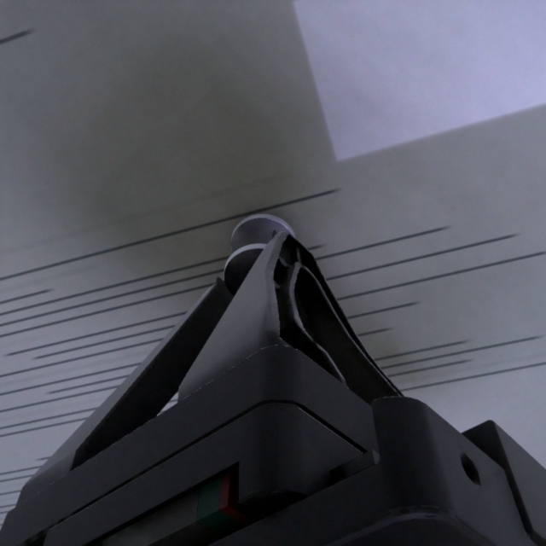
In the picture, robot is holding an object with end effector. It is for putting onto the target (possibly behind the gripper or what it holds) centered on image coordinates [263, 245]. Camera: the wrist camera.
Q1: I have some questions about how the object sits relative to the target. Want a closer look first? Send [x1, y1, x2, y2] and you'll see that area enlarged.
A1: [210, 180, 360, 330]
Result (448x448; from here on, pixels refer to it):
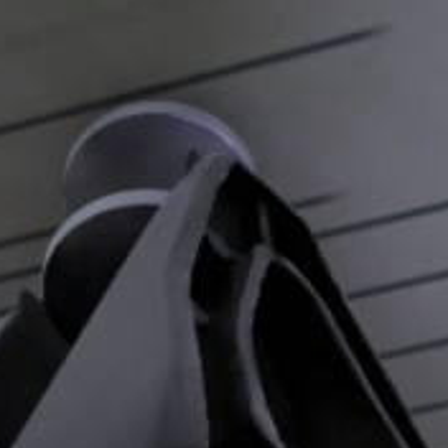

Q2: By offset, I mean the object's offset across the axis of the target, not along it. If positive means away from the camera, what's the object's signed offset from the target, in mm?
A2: -3.2 mm

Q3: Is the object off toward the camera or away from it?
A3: toward

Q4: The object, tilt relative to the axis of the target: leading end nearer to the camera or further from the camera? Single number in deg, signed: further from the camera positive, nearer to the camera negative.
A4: -1
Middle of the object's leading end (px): [151, 273]
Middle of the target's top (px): [159, 196]
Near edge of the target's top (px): [167, 111]
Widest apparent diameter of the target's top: 196 px
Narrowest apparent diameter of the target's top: 163 px
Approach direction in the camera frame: [0.03, -0.58, 0.82]
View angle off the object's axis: 36°
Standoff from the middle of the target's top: 18.2 mm
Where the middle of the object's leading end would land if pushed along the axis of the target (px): [161, 170]
